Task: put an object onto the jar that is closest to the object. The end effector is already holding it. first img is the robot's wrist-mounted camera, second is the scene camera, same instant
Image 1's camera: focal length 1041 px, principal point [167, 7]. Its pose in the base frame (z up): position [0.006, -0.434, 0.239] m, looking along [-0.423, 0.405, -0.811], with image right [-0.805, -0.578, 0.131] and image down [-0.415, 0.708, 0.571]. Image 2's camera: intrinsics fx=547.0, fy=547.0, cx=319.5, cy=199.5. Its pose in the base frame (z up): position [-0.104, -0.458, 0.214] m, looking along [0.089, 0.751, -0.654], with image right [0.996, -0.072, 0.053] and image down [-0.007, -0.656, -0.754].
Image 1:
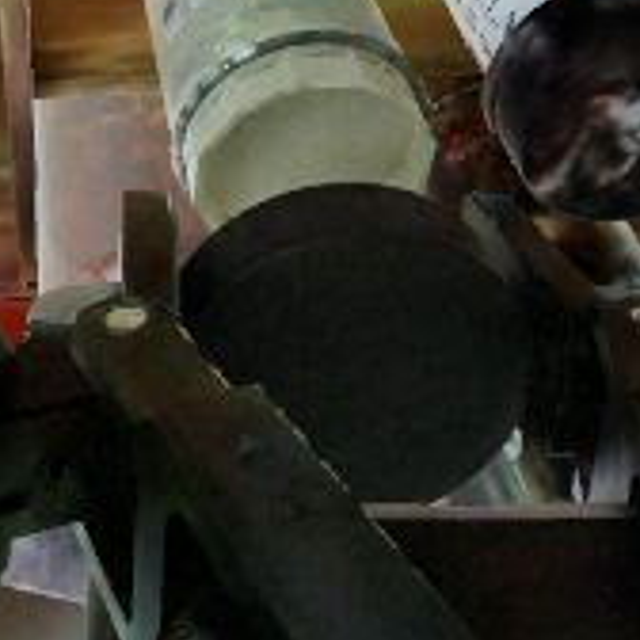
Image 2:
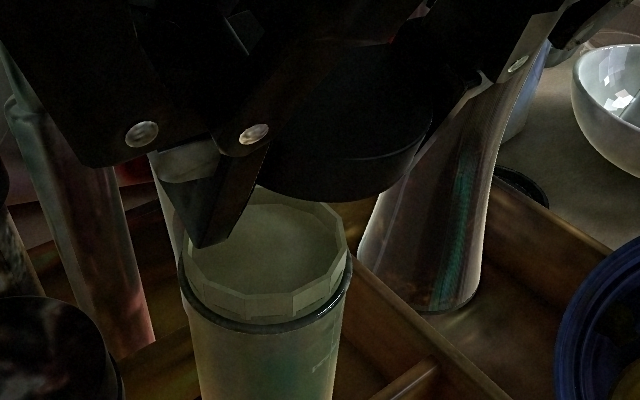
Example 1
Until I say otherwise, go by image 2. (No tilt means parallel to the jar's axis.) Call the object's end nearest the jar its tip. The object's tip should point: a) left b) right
b
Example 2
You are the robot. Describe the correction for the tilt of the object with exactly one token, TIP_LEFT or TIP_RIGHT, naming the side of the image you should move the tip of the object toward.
TIP_RIGHT
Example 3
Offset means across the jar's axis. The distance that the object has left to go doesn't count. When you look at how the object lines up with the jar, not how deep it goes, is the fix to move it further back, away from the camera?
Yes
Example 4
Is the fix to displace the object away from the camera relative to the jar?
Yes
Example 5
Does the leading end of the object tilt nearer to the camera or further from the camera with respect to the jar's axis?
Further
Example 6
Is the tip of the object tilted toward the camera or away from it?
away
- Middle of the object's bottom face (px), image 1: [332, 332]
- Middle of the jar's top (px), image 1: [314, 175]
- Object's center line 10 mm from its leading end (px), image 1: [348, 381]
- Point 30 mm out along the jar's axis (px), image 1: [362, 312]
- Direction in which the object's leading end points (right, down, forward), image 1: [-0.06, -0.37, 0.93]
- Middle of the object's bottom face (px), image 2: [308, 116]
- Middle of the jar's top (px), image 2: [265, 235]
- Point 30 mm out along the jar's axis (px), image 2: [264, 142]
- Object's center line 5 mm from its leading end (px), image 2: [313, 99]
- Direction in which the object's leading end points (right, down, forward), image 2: [-0.25, 0.64, 0.73]
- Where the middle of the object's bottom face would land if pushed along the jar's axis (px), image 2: [302, 237]
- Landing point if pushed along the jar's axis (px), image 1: [275, 151]
